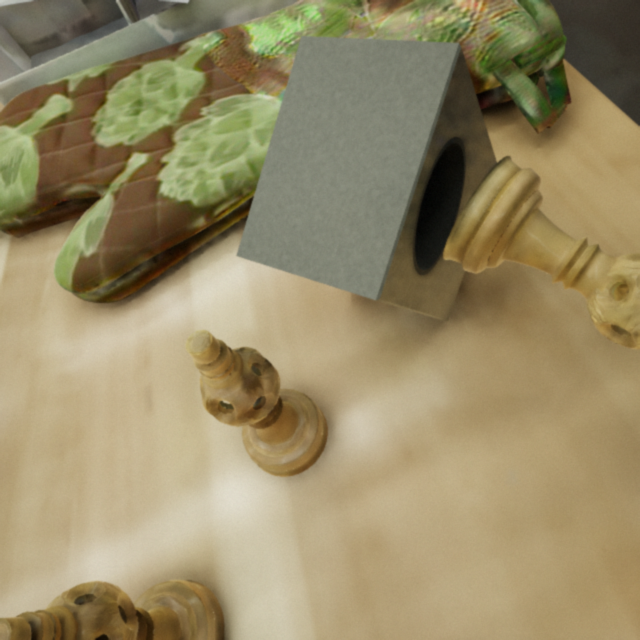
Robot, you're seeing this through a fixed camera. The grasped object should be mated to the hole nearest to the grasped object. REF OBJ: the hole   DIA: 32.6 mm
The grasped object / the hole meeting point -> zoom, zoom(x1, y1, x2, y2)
zoom(320, 40, 640, 360)
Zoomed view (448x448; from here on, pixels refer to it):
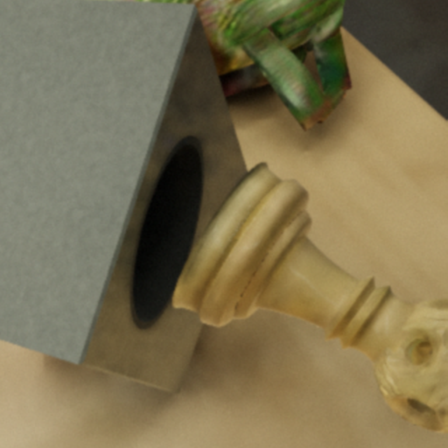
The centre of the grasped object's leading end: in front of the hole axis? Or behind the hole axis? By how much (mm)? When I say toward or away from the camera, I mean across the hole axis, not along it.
behind, 1.2 mm
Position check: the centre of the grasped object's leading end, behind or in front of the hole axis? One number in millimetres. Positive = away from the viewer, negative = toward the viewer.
+1.2
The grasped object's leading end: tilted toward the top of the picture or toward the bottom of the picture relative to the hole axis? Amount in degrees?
up, 17°
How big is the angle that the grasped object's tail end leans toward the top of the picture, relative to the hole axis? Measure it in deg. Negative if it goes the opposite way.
-17
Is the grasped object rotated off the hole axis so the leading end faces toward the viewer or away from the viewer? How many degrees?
toward, 1°
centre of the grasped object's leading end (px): (219, 238)
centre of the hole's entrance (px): (169, 237)
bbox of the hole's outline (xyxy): [133, 144, 201, 322]
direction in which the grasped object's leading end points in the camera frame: [-0.76, -0.56, 0.34]
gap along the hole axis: 8.7 mm
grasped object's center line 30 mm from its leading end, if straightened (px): (403, 275)
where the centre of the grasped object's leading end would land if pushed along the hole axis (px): (173, 229)
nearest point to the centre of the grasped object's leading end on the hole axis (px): (215, 246)
